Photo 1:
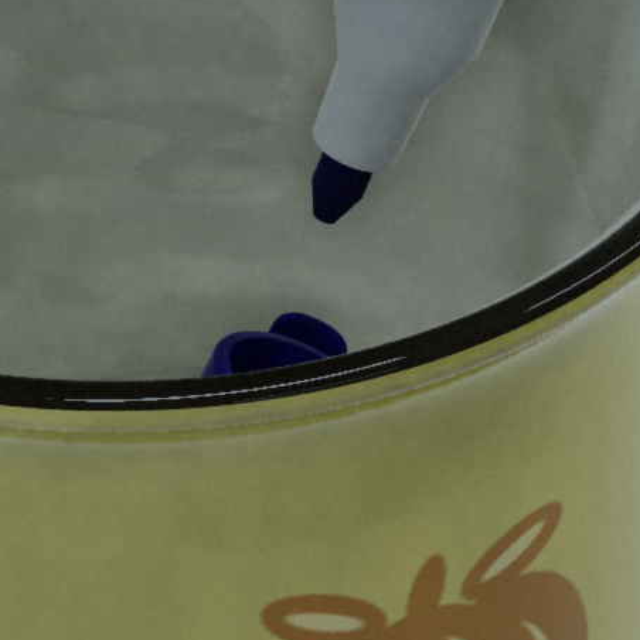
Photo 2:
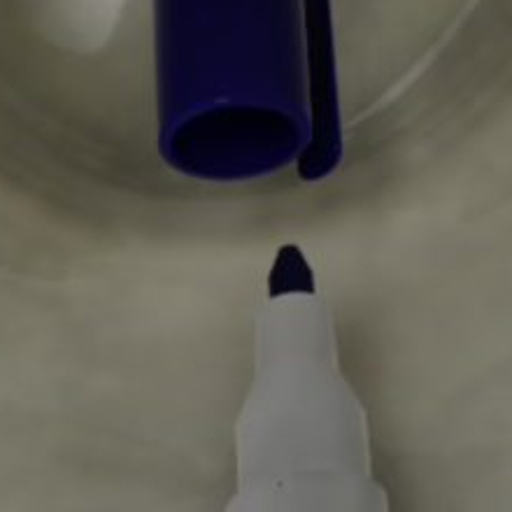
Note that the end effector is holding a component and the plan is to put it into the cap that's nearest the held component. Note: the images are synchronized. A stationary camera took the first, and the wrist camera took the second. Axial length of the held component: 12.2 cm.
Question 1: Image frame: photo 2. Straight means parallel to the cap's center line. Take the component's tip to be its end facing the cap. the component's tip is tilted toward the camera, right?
no

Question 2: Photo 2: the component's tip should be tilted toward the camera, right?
yes

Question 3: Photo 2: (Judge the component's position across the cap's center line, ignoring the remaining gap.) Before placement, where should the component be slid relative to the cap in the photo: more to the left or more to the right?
It should be slid more to the left.

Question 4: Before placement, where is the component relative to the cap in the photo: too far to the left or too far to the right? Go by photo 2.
It's too far to the right.

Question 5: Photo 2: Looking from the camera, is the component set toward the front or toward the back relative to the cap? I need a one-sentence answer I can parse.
It is set toward the front.

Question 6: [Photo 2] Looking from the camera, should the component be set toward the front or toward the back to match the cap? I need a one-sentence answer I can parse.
It should be set toward the back.

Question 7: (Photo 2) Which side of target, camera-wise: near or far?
Near.
